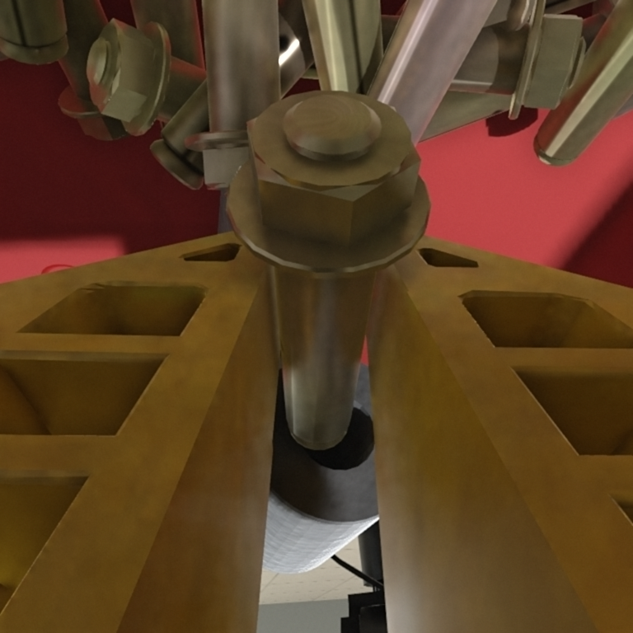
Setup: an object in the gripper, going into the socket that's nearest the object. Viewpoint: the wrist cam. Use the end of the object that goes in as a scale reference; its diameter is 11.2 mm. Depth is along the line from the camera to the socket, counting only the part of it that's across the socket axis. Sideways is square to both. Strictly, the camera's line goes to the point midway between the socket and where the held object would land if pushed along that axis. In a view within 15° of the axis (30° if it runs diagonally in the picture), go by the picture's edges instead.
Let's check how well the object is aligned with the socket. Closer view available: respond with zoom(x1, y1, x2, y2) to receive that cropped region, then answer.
zoom(180, 280, 450, 550)
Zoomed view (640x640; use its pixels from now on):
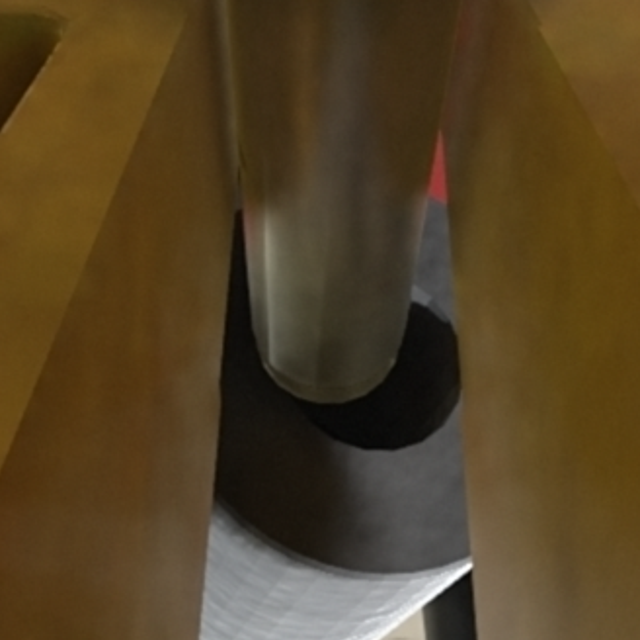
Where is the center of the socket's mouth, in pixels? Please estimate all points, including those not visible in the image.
[372, 356]
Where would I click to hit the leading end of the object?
[328, 336]
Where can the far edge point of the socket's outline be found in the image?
[413, 283]
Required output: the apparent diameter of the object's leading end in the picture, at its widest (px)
143 px
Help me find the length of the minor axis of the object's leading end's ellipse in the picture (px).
133 px
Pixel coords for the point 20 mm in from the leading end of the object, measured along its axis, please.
[334, 204]
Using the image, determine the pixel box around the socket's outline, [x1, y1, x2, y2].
[279, 268, 464, 451]
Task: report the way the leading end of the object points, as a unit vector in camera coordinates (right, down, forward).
[-0.02, 0.58, 0.81]
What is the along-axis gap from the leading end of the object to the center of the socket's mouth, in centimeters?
0.3 cm
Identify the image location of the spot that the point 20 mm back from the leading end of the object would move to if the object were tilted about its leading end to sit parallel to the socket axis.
[397, 207]
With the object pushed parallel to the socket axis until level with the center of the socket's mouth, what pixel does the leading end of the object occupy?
[318, 354]
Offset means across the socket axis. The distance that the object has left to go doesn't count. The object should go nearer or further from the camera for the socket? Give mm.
Further, 2 mm.
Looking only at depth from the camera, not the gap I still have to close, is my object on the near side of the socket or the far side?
It's on the near side.
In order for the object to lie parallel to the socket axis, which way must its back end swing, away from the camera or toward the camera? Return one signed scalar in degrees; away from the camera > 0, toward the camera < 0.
+6
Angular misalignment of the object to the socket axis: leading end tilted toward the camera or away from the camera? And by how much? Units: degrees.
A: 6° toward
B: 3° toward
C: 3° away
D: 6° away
D
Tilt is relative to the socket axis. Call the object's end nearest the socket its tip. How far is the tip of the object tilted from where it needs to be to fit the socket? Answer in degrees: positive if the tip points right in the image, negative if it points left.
+10°
